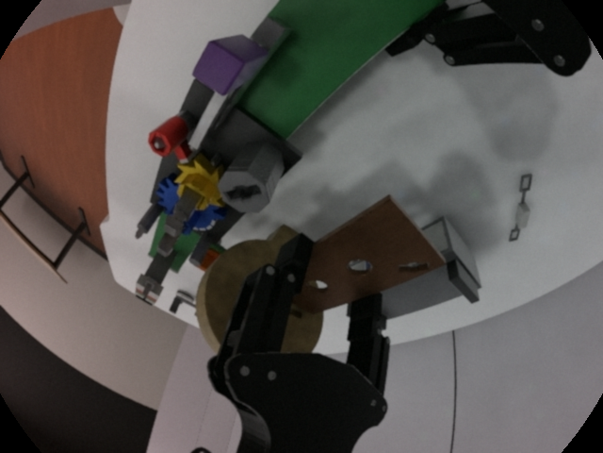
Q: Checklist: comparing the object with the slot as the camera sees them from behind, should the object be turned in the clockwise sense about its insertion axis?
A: No

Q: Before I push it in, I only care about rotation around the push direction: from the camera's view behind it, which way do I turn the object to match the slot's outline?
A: Counterclockwise

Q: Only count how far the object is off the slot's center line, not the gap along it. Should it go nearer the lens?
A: Yes

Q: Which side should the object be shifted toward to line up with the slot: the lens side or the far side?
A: the lens side

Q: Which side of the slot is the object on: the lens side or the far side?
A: the far side
